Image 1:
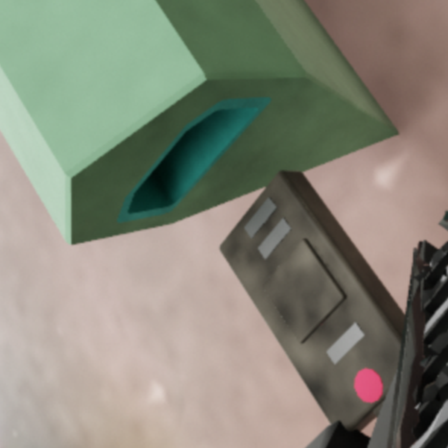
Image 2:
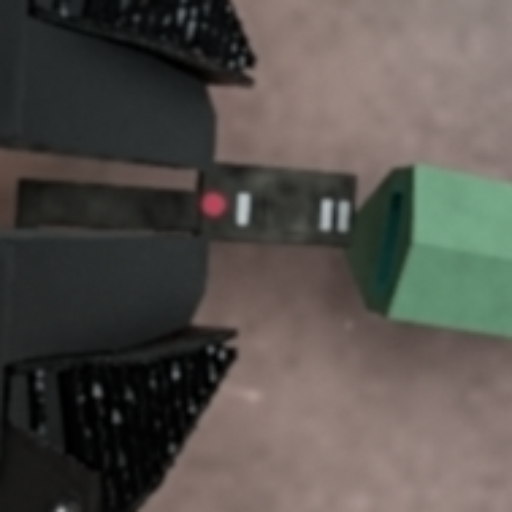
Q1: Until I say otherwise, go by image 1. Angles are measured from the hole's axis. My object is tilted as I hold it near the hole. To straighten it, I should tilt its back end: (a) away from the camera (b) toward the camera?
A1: a
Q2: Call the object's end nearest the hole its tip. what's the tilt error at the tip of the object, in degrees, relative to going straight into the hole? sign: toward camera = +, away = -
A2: -11°
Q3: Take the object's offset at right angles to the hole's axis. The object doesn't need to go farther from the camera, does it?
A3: No, it doesn't.
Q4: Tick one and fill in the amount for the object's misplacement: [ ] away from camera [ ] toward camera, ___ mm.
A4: Away from camera, 11.4 mm
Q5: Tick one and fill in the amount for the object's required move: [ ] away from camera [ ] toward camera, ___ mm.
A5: Toward camera, 11.4 mm
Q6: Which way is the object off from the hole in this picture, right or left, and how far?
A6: Right, 3.7 mm
